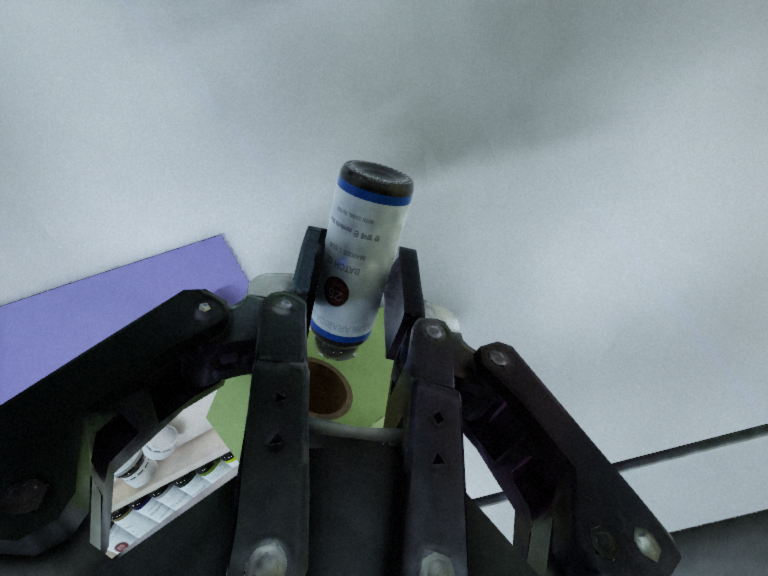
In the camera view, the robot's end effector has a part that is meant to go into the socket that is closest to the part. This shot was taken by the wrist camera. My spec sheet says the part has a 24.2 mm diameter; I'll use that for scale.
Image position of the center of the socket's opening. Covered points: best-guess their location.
[316, 386]
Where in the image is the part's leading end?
[335, 345]
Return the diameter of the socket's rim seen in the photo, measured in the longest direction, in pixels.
67 px
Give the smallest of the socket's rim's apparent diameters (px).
47 px
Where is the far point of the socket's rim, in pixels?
[327, 367]
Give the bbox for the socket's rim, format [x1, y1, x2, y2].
[283, 361, 346, 414]
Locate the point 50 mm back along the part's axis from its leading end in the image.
[364, 230]
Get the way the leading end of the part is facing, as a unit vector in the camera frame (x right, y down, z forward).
[-0.25, 0.84, 0.48]
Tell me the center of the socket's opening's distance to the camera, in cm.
17.1 cm
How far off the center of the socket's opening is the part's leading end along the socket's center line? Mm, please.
23.9 mm
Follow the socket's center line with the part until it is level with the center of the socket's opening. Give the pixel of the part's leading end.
[312, 385]
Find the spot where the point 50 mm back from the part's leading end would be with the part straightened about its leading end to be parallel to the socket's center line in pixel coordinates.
[396, 240]
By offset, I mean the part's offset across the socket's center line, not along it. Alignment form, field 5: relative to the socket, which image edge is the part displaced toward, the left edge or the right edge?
Left edge
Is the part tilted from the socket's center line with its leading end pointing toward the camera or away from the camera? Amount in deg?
Away, 4.3 deg
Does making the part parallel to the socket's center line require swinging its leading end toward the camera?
Yes
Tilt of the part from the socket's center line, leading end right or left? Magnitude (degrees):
Right, 12.5 deg
